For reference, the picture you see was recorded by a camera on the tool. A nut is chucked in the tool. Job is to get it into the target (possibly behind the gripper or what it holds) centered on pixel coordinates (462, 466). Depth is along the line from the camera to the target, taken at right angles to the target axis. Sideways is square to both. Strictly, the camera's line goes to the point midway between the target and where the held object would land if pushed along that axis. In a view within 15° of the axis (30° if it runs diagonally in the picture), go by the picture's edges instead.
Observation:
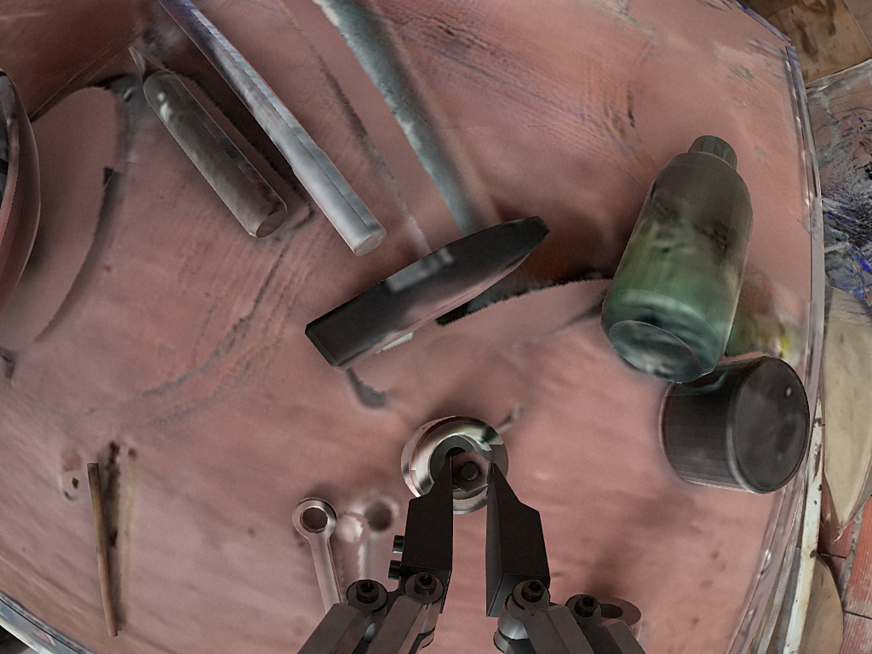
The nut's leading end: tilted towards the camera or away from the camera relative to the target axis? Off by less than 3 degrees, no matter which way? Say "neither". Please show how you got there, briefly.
If it were straight, the nut would be seen about 16° from end-on
It's seen about 6° from end-on
Its back end leans 16 - 6 = 10° towards the camera, so its leading end points away from the camera
Final answer: Away
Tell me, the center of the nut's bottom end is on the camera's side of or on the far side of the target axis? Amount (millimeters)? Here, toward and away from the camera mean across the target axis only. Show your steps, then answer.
Leading end at [467, 471], target at [462, 466]
Gap along the axis ≈ 4.4 mm
Pushed straight in, it lands at [464, 469]
Its miss has a component of 3.9 px away from the camera
Scale that way ≈ 2.56 px/mm
Offset = 3.9 / 2.56 = 1.5 mm
Final answer: Far side, 1.5 mm
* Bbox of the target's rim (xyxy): [428, 433, 494, 498]
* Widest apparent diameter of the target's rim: 67 px
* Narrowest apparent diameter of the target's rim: 64 px
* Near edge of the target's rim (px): [432, 450]
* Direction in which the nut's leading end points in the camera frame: [-0.03, 0.30, 0.95]
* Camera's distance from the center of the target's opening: 17.2 cm
